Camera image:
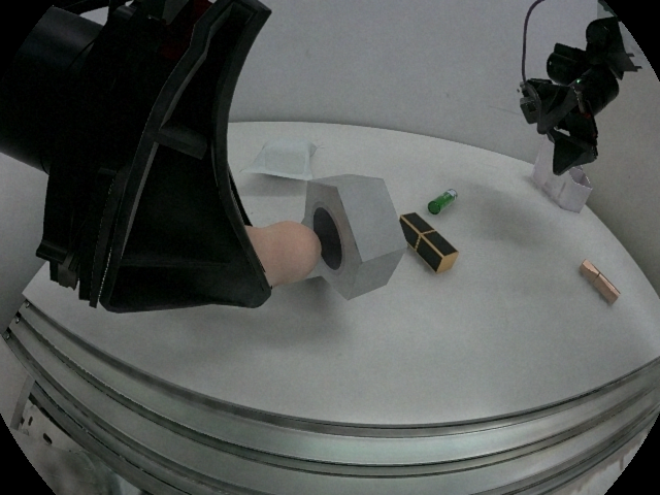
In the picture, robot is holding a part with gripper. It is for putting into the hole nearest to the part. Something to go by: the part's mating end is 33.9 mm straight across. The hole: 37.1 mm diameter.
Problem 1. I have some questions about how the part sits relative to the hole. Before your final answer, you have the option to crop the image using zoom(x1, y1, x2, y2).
zoom(250, 190, 370, 310)
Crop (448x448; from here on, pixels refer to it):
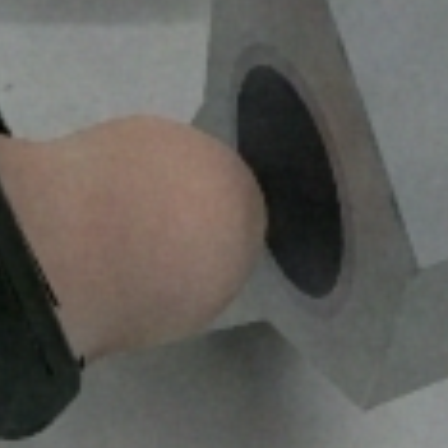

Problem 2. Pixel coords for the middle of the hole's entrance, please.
x=284, y=183

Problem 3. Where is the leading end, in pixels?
x=261, y=198

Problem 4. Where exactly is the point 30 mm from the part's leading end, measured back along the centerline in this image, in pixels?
x=74, y=249

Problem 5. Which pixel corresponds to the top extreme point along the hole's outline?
x=252, y=67

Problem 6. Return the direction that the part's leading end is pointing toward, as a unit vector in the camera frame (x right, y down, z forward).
[0.90, -0.25, 0.37]

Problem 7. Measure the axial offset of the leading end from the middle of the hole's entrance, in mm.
3.8 mm

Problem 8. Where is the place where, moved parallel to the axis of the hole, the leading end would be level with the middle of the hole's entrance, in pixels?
x=283, y=192

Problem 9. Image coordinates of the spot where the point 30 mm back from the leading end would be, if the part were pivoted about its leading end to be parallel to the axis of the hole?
x=74, y=251
